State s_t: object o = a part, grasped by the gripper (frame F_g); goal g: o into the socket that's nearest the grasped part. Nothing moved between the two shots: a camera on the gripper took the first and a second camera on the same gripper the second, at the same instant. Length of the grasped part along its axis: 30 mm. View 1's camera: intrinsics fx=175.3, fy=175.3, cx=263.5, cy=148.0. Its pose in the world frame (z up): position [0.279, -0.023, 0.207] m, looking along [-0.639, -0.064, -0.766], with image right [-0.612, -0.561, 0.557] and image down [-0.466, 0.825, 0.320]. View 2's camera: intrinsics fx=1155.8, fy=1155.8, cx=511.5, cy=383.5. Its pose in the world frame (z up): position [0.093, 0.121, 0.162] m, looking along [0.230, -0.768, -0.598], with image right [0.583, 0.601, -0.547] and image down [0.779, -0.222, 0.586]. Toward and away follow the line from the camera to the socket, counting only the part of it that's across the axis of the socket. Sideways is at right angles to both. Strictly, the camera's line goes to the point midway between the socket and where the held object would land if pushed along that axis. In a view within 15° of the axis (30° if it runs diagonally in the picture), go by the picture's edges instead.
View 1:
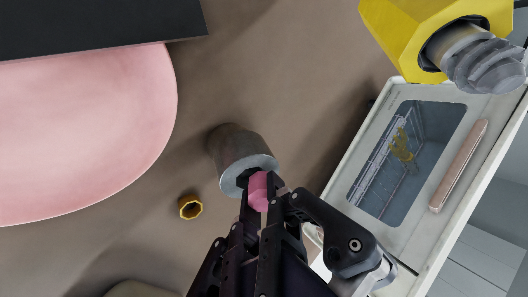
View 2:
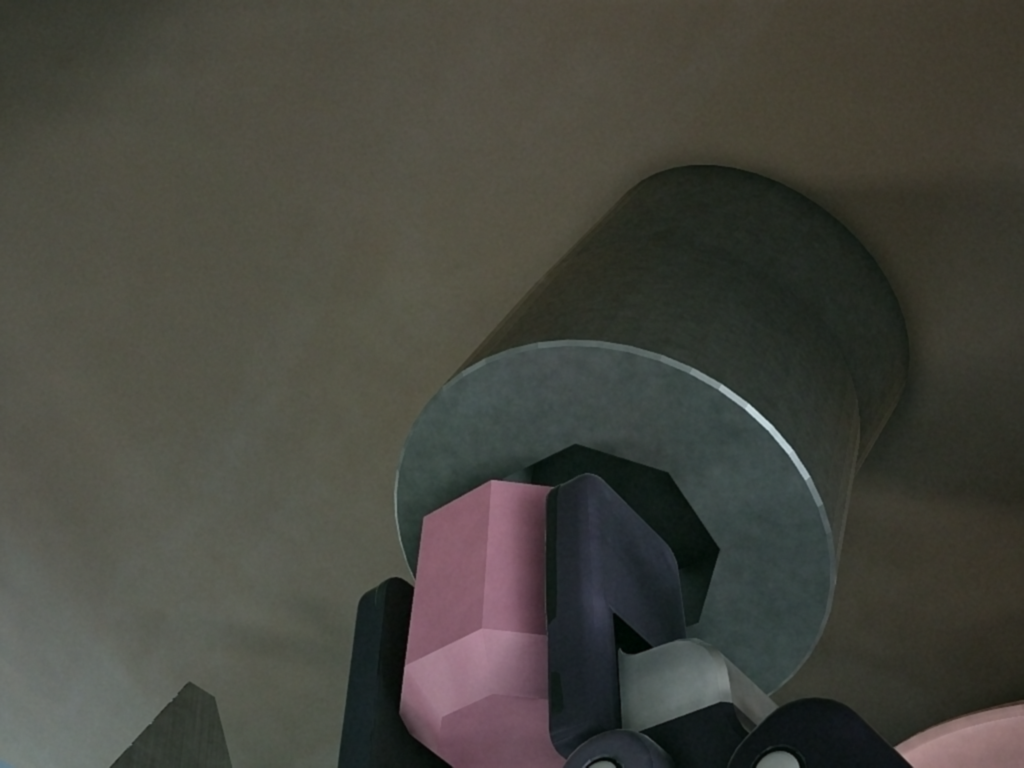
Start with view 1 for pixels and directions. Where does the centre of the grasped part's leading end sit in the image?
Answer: (262, 182)

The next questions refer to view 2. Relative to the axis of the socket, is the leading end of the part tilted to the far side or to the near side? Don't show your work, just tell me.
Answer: Near side

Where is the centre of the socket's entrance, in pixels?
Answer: (600, 550)

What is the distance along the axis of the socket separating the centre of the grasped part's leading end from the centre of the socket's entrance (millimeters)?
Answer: 7.3 mm

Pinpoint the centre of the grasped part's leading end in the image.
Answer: (521, 556)

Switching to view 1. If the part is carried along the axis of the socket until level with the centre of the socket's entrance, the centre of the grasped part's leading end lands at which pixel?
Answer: (260, 176)

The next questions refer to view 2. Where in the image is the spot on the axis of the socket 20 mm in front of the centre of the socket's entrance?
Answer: (558, 636)

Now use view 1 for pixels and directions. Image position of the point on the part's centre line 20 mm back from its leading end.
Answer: (263, 196)

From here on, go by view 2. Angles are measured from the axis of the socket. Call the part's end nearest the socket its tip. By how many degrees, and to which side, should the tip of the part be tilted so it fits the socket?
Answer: 20° to the right

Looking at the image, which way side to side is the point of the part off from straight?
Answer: Left

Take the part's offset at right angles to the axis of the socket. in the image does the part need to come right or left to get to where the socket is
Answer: right

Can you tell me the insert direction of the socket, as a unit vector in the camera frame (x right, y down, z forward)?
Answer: [0.33, -0.42, 0.84]

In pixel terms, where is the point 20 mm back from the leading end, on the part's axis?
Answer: (517, 674)

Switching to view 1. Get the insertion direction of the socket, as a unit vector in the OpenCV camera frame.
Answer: [-0.36, -0.62, 0.70]

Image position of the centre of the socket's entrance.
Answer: (251, 178)

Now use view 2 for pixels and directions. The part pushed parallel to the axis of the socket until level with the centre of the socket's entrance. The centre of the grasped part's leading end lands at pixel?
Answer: (537, 528)

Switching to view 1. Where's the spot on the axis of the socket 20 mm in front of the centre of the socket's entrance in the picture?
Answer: (257, 194)
